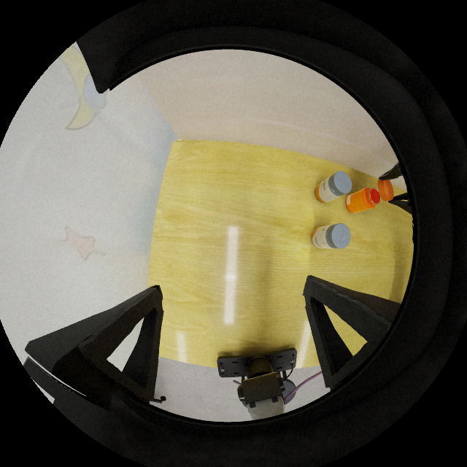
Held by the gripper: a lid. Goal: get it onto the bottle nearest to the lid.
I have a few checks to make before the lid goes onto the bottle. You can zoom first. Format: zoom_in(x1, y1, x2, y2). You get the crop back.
zoom_in(330, 140, 430, 240)
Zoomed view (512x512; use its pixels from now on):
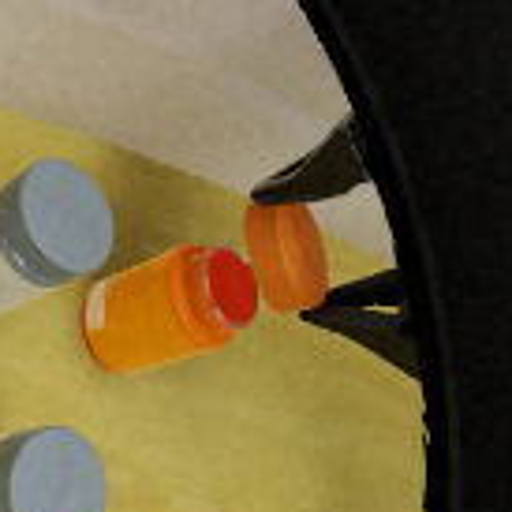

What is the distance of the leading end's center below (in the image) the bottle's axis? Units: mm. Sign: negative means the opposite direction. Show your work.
Leading end at (271, 256), bottle at (232, 286)
Gap along the axis ≈ 32.0 mm
Pushed straight on, it lands at (223, 274)
Its miss has a component of 14.1 px up in the image
Scale that way ≈ 2.22 px/mm
Offset = 14.1 / 2.22 = 6.4 mm
Answer: -6.4

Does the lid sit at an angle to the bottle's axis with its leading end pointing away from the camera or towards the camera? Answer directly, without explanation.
towards

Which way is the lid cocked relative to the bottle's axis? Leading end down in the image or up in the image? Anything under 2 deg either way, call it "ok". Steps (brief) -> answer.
Leading end at (271, 256)
10 mm back along its center line: (289, 251)
If it were straight, that would be at (286, 250)
The difference has a component of 2.1 px down in the image
At about 2.41 px/mm, that's 2.1 / 2.41 = 0.9 mm
Its back end leans asin(0.9 / 10) = 5° that way, so its leading end points up in the image
Answer: up
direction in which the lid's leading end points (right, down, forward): [-0.22, 0.04, 0.97]
